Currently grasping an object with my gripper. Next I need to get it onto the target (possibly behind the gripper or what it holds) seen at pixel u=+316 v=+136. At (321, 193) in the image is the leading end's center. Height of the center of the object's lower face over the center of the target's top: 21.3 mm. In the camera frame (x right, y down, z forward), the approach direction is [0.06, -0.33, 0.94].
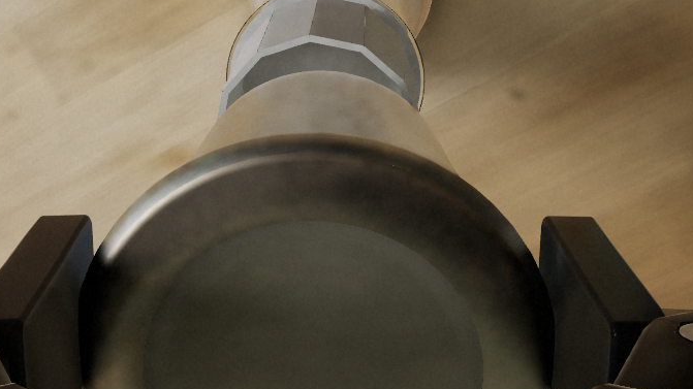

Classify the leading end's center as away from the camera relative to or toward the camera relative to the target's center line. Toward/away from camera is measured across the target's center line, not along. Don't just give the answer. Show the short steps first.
Leading end at (321, 193), target at (316, 136)
Gap along the axis ≈ 21.3 mm
Pushed straight on, it lands at (326, 154)
Its miss has a component of 16.9 px away from the camera
Scale that way ≈ 4.6 px/mm
Offset = 16.9 / 4.6 = 3.7 mm
Answer: away
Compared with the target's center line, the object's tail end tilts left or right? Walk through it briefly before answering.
Leading end at (321, 193)
50 mm back along its center line: (314, 326)
If it were straight, that would be at (306, 322)
The difference has a component of 9.3 px right
At about 6.98 px/mm, that's 9.3 / 6.98 = 1.3 mm
Its tail end leans asin(1.3 / 50) = 1° that way, so its leading end points left
Answer: right
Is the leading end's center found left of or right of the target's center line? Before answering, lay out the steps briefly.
Leading end at (321, 193), target at (316, 136)
Gap along the axis ≈ 21.3 mm
Pushed straight on, it lands at (326, 154)
Its miss has a component of 11.7 px right
Scale that way ≈ 4.88 px/mm
Offset = 11.7 / 4.88 = 2.4 mm
Answer: right
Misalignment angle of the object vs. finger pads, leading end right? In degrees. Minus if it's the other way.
1
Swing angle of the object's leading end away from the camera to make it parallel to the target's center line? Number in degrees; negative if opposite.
1
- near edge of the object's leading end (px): (338, 70)
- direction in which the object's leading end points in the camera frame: [0.04, -0.34, 0.94]
